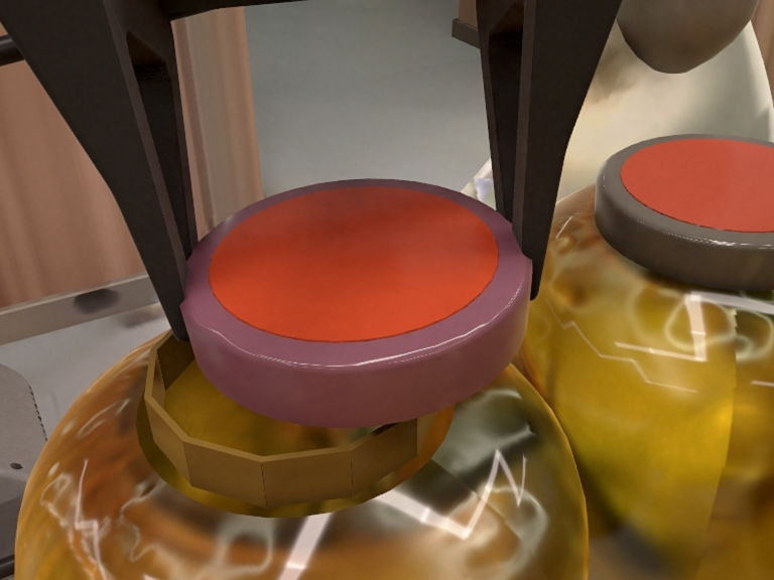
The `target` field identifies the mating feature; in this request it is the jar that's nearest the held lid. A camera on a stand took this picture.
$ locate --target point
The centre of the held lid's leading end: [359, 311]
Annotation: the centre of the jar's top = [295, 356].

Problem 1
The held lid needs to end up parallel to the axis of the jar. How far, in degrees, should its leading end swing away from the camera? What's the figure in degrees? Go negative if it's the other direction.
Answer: -2
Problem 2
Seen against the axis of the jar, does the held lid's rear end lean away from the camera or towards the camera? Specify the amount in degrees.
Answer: 2° towards
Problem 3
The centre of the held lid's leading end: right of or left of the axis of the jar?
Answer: right
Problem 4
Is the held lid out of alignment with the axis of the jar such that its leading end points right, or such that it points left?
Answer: right
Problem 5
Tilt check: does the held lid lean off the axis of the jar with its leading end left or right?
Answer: right
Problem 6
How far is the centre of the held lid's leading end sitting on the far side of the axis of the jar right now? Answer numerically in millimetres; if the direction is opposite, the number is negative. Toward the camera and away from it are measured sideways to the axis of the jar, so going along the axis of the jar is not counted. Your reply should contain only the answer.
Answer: 8
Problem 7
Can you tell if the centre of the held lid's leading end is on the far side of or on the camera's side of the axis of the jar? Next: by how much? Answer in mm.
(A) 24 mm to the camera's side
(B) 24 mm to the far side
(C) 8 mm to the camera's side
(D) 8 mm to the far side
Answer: D
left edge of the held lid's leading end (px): [191, 329]
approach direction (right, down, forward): [0.01, 0.84, 0.54]
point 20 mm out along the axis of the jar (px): [287, 275]
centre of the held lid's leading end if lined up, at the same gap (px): [293, 337]
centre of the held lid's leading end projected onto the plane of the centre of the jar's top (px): [359, 329]
